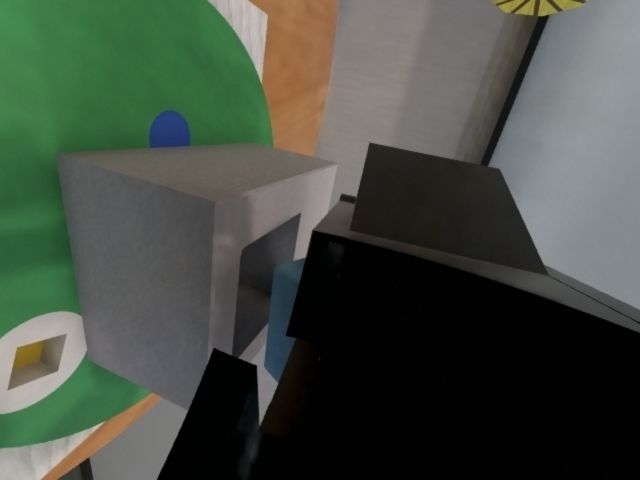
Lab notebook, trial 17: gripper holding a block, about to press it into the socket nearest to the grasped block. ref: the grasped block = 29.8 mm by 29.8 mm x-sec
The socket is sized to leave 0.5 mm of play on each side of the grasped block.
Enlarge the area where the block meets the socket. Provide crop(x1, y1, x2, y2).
crop(100, 180, 400, 480)
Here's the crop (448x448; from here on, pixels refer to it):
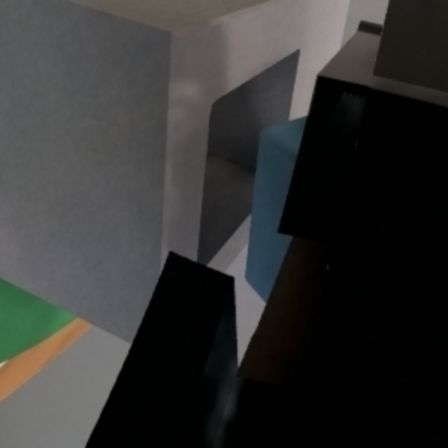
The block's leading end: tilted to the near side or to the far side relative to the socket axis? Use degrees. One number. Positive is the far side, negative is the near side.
22
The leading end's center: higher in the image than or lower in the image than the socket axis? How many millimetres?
0.4 mm lower
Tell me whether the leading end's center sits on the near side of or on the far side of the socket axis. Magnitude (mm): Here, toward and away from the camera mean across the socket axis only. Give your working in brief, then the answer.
Leading end at (319, 178), socket at (253, 151)
Gap along the axis ≈ 11.7 mm
Pushed straight in, it lands at (259, 156)
Its miss has a component of 7.7 px to the far side
Scale that way ≈ 1.88 px/mm
Offset = 7.7 / 1.88 = 4.1 mm
=> 4.1 mm to the far side
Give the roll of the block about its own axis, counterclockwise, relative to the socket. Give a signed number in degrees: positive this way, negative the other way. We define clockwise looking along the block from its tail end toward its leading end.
3
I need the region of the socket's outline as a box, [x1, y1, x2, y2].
[195, 47, 300, 279]
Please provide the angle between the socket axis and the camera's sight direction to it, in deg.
70
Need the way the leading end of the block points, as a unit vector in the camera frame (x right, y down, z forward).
[-0.69, -0.41, 0.60]
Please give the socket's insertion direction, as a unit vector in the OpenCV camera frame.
[-0.93, -0.29, 0.23]
